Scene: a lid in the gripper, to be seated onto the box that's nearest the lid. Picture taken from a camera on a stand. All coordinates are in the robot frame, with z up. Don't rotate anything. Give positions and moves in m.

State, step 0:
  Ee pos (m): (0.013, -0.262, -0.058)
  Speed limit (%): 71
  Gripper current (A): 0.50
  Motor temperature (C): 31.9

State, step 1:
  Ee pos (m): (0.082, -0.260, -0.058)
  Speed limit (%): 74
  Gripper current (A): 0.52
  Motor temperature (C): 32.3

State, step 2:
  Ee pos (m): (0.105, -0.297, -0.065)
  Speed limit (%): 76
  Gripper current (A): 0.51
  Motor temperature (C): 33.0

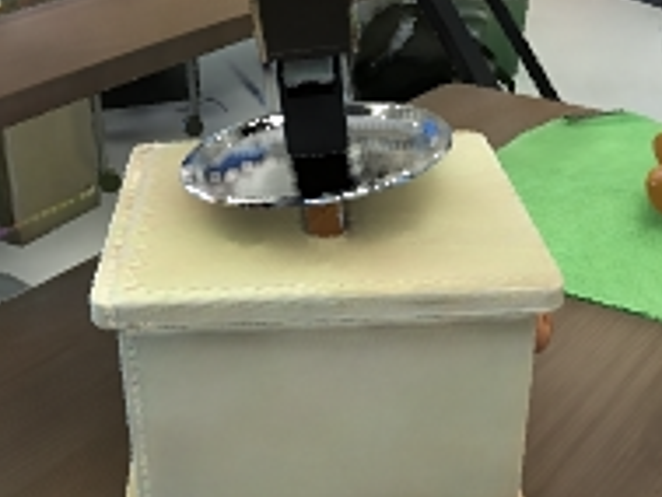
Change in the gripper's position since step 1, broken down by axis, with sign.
(0.023, -0.037, -0.007)

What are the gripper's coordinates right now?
(0.105, -0.297, -0.065)
